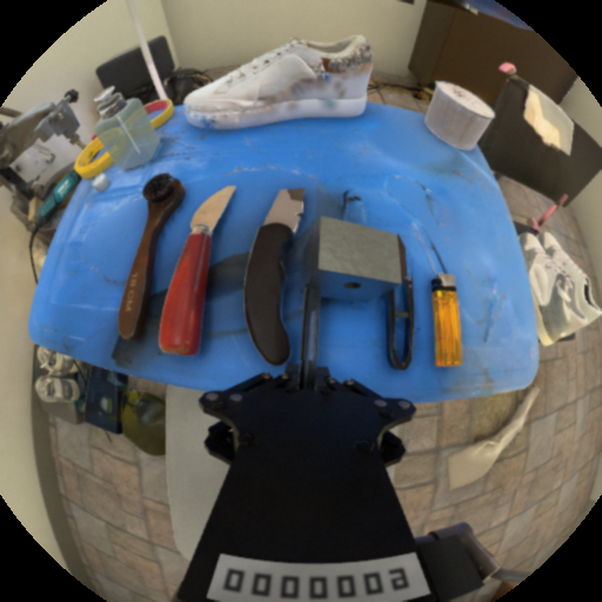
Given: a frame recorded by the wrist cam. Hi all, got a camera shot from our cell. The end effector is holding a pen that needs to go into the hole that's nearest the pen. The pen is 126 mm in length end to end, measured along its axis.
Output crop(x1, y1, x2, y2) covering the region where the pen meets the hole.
crop(260, 250, 390, 380)
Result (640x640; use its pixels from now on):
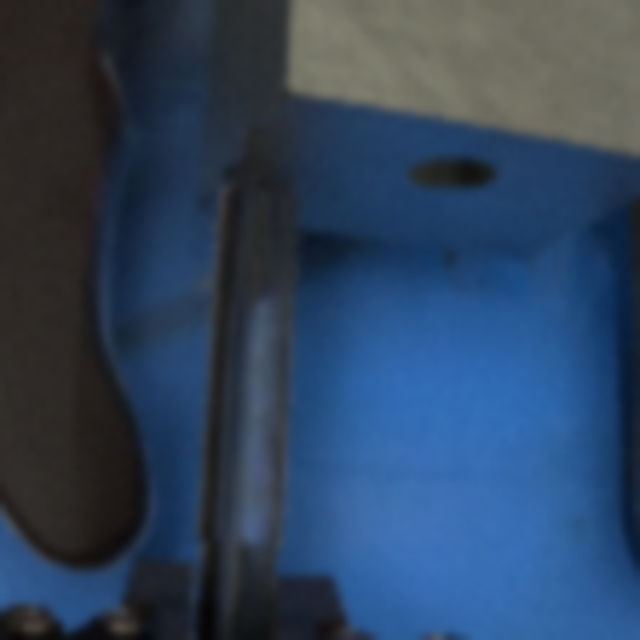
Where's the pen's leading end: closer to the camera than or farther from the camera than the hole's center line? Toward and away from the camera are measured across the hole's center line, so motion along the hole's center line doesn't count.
Farther
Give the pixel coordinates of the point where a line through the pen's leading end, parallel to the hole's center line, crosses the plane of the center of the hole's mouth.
x=260, y=178
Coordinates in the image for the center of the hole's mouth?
x=452, y=174
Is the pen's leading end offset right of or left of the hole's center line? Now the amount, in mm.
26.7 mm left
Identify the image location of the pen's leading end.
x=259, y=187
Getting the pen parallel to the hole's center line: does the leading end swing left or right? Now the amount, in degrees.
0°
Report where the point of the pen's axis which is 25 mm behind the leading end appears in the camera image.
x=248, y=363
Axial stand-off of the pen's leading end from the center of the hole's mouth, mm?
1.3 mm
